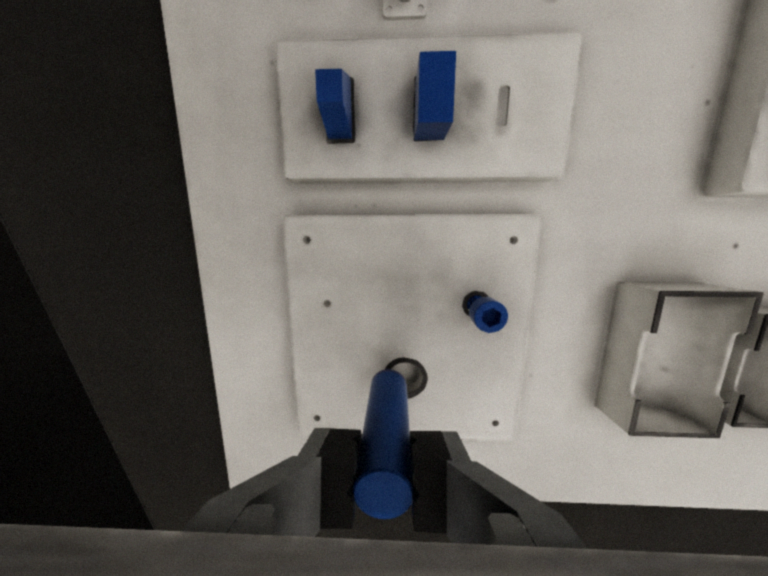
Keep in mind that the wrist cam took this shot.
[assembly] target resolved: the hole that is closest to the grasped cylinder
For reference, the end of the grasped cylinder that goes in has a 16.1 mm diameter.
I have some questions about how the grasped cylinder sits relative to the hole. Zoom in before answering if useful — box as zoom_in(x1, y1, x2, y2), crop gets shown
zoom_in(280, 300, 480, 500)
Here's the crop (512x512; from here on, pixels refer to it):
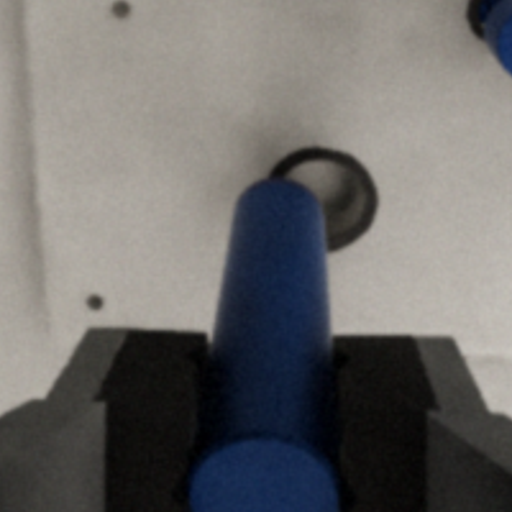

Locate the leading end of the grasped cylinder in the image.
(278, 217)

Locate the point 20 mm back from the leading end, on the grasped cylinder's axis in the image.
(274, 295)

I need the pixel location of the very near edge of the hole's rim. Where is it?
(319, 159)

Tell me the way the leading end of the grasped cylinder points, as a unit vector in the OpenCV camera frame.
[0.05, -0.19, 0.98]

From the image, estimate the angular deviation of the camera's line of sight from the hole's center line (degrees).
31

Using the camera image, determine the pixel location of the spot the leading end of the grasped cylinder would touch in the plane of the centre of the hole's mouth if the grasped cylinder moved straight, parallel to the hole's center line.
(279, 188)

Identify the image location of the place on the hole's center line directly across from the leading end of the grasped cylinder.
(322, 231)

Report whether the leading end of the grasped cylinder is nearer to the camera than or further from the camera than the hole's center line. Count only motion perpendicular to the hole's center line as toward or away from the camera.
nearer

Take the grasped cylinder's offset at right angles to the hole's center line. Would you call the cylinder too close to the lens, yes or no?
Yes

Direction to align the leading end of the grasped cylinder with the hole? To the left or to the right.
right
